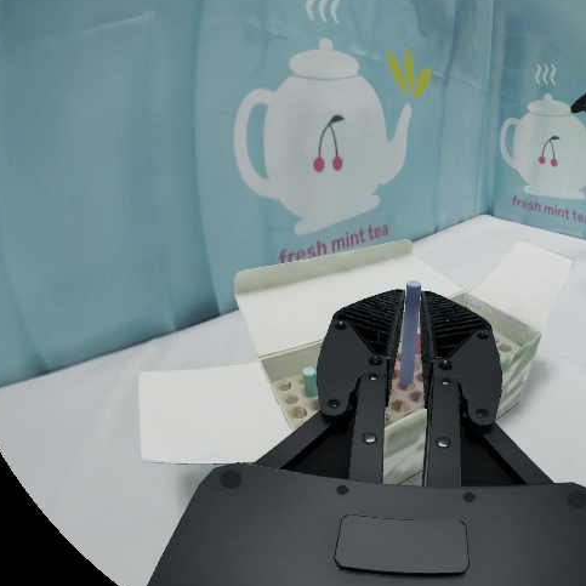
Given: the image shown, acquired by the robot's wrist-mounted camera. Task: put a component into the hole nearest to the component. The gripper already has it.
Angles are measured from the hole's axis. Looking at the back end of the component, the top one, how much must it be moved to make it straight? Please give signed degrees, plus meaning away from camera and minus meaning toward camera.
-2°
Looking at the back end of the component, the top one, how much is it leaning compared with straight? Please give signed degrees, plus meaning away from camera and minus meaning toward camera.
+2°
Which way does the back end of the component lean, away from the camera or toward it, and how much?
Away from the camera, 2 degrees.
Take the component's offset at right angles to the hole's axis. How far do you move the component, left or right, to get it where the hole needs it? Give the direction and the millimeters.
1.8 mm right
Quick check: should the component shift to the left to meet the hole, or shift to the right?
It should shift to the right.
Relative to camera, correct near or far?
Near
